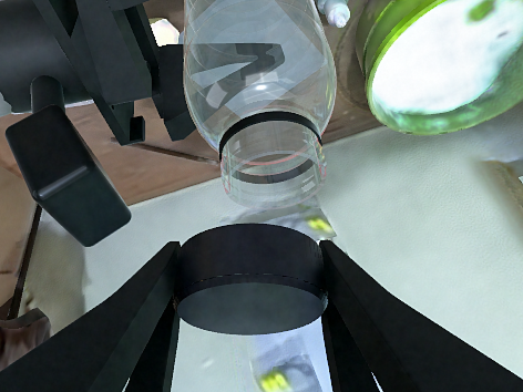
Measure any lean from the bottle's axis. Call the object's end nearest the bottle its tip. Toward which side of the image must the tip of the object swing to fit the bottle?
Left
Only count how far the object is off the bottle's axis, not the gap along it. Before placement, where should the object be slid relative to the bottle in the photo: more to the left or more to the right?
It should be slid more to the right.
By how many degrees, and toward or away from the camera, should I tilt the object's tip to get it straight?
2 degrees, toward the camera.
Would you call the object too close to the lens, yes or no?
Yes
